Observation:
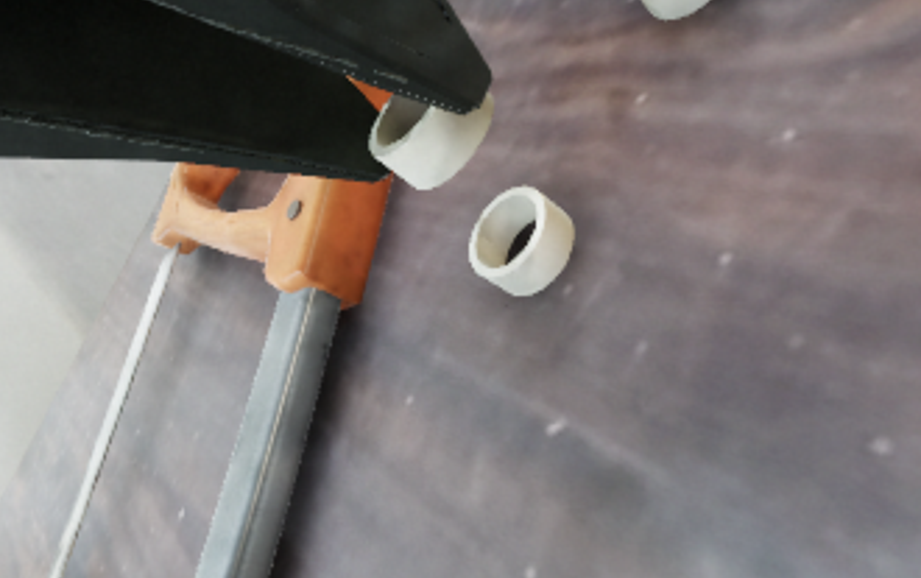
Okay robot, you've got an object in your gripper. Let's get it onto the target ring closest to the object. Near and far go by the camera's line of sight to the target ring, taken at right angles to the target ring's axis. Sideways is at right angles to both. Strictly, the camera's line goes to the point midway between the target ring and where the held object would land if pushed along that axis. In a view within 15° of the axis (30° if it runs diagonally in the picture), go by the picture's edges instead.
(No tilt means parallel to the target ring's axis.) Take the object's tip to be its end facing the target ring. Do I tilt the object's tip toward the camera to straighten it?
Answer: No.

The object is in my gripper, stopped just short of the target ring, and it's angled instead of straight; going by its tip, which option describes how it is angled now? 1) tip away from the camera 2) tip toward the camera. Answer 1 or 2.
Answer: 2

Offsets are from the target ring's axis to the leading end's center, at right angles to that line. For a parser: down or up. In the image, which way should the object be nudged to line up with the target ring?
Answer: down

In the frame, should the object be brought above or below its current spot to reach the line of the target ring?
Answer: Below

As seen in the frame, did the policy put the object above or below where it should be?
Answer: Above

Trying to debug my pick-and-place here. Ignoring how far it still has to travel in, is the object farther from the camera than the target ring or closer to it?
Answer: Closer
